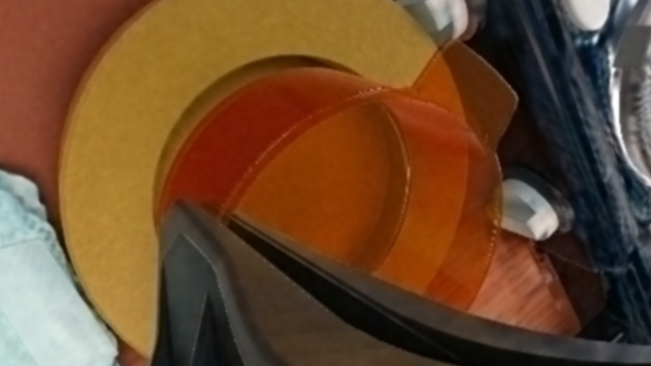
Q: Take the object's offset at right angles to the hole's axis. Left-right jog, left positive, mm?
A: -4.8 mm

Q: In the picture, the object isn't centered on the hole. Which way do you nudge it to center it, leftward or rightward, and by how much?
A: Rightward, 4.8 mm

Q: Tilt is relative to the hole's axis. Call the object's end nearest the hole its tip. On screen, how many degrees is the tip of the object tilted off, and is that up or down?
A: 7°, up

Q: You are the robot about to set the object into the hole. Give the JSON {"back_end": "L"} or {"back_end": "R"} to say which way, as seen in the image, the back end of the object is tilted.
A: {"back_end": "R"}

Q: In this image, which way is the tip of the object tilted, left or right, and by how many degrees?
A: Left, 7 degrees

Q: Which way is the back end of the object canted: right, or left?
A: It's canted right.
